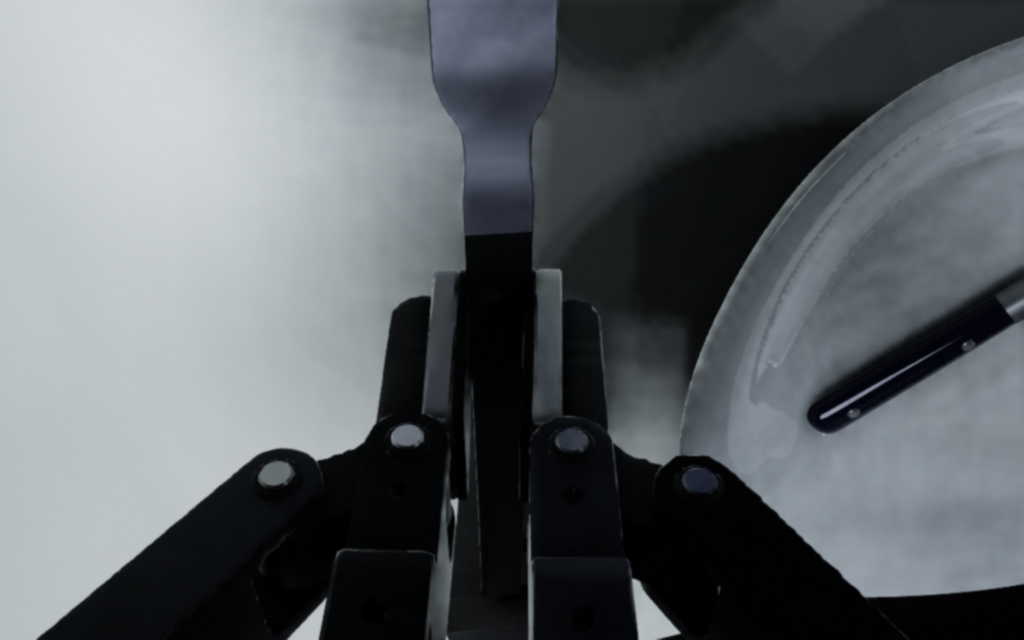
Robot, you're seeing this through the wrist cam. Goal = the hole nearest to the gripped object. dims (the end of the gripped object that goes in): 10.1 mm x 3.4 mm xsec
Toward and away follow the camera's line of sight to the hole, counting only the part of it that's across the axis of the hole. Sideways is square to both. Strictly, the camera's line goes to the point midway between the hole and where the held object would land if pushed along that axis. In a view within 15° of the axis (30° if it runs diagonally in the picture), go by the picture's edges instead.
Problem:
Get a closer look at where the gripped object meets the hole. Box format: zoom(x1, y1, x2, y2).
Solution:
zoom(430, 480, 570, 620)
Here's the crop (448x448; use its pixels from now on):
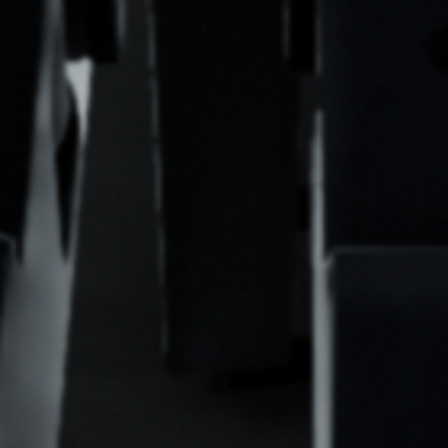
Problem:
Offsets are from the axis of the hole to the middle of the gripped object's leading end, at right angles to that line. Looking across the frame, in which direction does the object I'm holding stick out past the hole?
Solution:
To the left.
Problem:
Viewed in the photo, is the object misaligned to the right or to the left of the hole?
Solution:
Left
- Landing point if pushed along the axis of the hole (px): [233, 375]
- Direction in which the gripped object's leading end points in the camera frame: [0.00, 0.75, 0.67]
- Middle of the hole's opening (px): [277, 361]
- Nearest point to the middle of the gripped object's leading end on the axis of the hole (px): [272, 351]
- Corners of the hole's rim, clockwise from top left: [213, 346], [344, 331], [343, 377], [210, 392]
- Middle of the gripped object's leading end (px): [227, 364]
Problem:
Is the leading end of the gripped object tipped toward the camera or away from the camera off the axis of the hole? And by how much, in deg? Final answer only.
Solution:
6 degrees away
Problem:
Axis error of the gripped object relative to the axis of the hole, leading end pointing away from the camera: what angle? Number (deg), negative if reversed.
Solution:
6
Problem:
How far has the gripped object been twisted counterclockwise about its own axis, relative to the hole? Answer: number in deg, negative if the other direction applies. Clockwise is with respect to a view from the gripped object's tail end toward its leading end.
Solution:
8
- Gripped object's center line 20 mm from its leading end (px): [226, 218]
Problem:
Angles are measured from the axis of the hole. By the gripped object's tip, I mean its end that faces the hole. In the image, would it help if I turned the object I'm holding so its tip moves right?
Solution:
Yes
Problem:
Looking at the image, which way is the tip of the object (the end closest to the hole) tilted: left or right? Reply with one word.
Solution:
left
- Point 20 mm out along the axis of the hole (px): [210, 220]
